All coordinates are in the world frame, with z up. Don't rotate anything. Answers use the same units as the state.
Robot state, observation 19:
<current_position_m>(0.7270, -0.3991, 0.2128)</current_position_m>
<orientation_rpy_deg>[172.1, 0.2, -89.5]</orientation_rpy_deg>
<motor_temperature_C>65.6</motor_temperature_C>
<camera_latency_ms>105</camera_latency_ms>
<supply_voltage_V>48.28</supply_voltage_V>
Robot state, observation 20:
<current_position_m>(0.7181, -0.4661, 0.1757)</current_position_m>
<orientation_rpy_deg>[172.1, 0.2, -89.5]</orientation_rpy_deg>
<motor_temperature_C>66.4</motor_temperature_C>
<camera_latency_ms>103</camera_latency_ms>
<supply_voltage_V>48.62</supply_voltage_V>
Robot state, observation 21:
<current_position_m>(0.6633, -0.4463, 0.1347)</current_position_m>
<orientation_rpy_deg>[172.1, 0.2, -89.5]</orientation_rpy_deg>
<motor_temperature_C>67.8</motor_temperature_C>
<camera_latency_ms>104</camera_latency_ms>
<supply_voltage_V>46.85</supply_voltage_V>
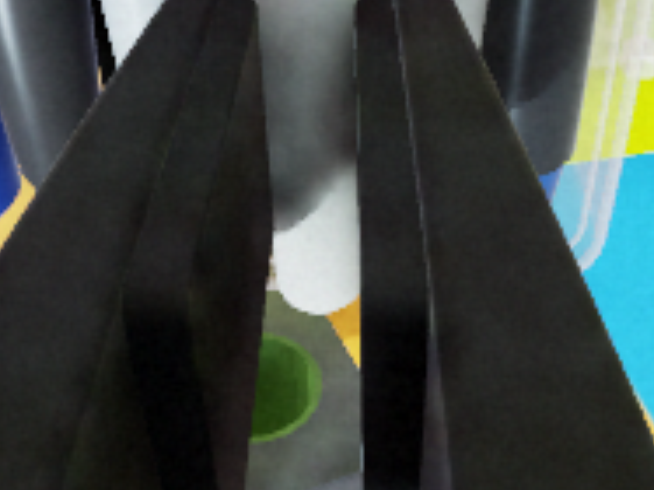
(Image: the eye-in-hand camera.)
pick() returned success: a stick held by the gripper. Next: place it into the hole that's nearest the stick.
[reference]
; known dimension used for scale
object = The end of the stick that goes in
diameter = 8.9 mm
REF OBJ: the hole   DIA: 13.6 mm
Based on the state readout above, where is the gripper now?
(0.6633, -0.4463, 0.1347)
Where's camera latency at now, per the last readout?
104 ms
